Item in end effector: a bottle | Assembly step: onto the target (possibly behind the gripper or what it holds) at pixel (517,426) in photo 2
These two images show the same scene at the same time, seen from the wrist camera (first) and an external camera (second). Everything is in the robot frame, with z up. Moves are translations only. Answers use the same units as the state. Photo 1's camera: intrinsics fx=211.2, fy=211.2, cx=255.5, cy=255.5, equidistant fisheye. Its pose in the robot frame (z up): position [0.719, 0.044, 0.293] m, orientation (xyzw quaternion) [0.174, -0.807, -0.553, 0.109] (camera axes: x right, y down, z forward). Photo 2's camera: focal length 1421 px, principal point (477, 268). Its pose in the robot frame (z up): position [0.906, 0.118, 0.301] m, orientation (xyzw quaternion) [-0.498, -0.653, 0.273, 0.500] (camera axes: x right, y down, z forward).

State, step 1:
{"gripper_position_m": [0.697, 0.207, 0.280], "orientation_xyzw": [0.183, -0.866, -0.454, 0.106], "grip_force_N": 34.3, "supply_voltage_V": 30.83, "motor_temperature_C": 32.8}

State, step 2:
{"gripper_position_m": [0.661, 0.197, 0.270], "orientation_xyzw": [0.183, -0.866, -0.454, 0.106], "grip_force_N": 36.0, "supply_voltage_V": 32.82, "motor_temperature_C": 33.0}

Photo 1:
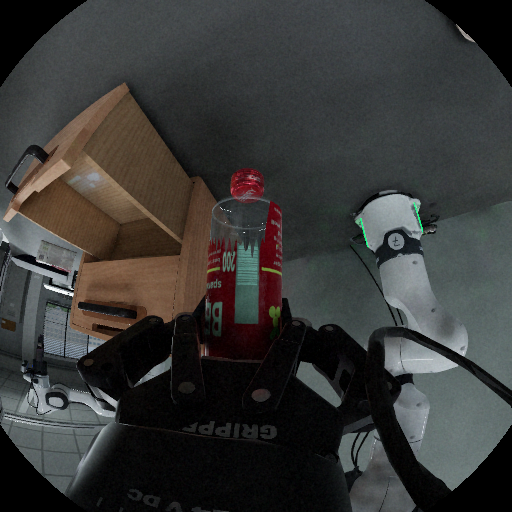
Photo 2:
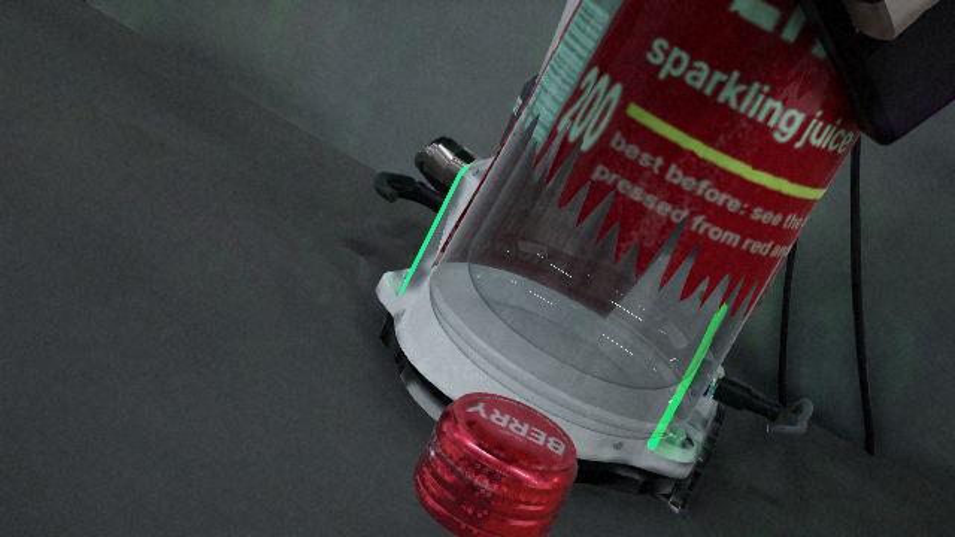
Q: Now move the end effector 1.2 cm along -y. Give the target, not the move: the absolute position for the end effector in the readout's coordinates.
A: [0.661, 0.185, 0.270]
